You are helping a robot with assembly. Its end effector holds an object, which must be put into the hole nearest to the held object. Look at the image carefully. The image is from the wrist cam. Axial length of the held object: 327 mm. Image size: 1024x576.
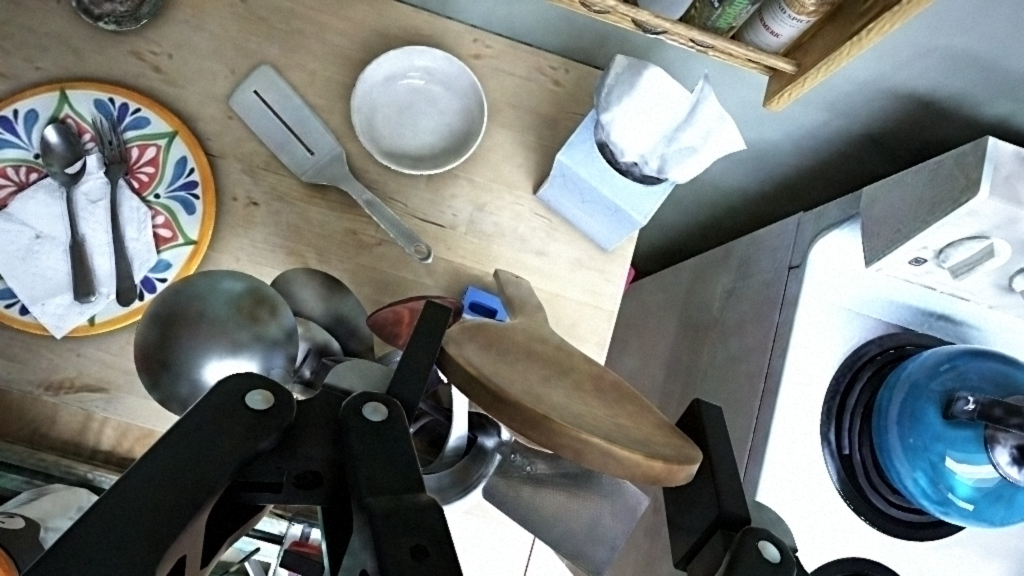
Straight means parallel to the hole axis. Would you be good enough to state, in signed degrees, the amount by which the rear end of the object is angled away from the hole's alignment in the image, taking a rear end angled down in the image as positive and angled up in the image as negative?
+14°
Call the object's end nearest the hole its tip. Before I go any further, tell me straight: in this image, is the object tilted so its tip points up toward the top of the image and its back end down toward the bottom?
Yes
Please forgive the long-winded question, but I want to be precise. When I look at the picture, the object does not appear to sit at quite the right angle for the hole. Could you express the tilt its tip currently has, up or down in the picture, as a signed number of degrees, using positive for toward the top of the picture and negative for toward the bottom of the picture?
+14°
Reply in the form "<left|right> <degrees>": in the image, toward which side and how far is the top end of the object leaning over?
left 5
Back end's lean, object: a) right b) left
b
